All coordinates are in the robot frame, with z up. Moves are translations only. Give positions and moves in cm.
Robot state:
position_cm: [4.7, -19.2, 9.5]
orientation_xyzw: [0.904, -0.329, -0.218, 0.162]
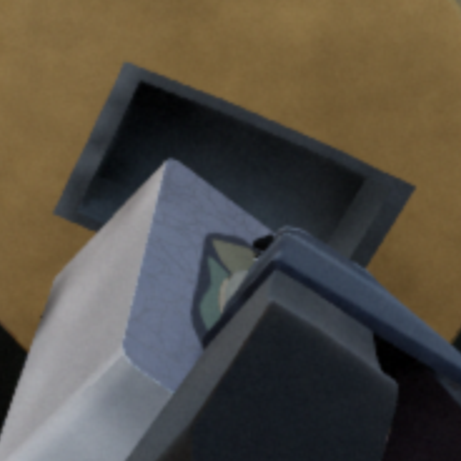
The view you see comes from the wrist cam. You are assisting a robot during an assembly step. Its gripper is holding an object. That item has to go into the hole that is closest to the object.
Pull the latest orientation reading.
[0.904, -0.329, -0.218, 0.162]
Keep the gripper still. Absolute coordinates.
[4.7, -19.2, 9.5]
